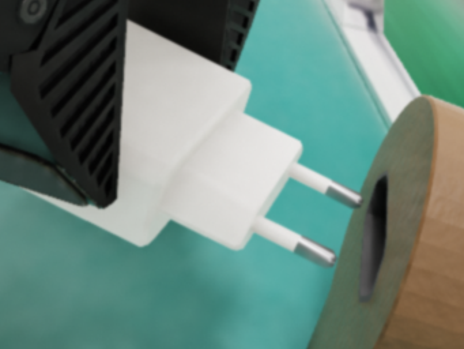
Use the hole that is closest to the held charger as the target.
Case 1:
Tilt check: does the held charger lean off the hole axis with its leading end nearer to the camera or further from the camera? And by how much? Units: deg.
10 degrees nearer
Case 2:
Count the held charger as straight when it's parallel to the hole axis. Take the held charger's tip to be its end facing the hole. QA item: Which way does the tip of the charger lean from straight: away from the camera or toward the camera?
The tip leans 10° toward the camera.
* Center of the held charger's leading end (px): (349, 231)
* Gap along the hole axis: 5 mm
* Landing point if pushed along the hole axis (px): (369, 238)
